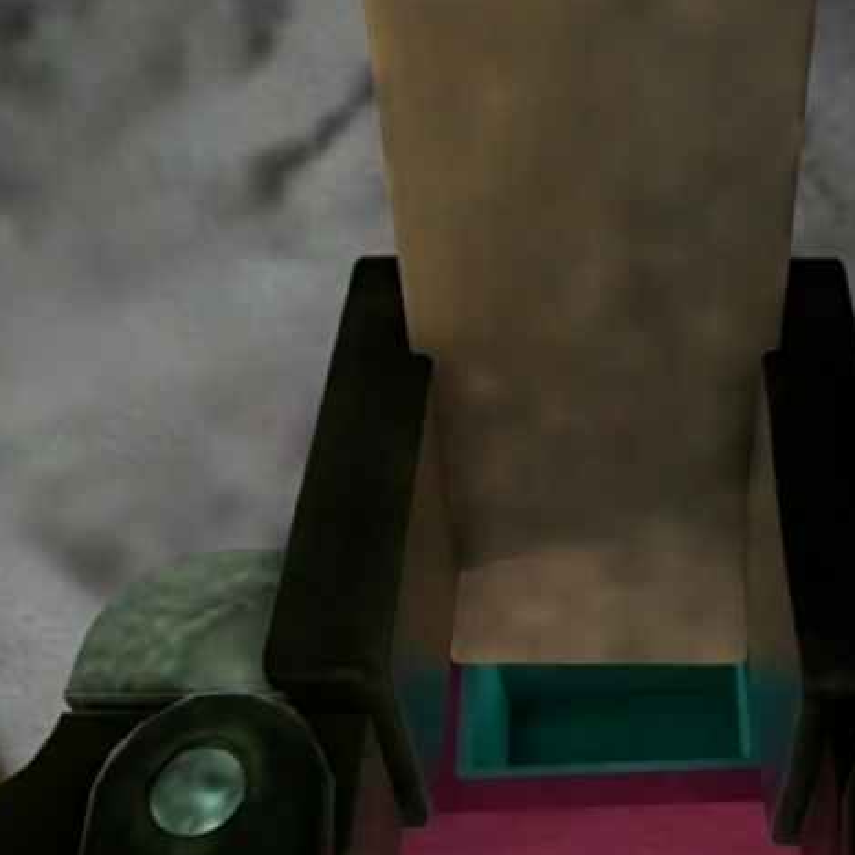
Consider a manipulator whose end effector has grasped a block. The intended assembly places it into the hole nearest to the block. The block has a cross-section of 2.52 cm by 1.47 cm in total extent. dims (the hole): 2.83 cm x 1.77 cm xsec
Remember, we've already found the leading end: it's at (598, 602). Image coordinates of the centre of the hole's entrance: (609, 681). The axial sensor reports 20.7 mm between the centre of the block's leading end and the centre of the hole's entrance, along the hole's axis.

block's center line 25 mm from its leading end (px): (596, 385)
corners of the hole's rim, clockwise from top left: (480, 615), (736, 601), (751, 756), (472, 767)
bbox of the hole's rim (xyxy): [472, 601, 751, 767]
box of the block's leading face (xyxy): [452, 544, 745, 667]
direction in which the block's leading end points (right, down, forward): [0.02, 0.76, 0.65]
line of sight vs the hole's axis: 27°
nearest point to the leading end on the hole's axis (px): (591, 579)
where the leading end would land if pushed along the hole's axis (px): (616, 703)

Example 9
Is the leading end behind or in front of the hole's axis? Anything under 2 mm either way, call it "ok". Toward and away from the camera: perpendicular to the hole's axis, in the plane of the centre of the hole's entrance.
in front

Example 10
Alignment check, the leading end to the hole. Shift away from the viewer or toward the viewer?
away

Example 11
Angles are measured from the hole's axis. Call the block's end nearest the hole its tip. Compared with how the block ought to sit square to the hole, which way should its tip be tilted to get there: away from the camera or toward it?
Away from the camera

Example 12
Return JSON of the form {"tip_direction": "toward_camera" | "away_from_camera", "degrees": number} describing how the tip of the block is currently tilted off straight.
{"tip_direction": "toward_camera", "degrees": 11}

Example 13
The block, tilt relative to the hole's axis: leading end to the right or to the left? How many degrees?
left, 6°

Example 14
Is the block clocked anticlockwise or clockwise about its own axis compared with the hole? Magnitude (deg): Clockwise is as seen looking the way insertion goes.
clockwise, 1°

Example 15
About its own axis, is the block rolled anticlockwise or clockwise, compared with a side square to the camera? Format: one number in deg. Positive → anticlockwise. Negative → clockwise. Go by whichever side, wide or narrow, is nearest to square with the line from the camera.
-1
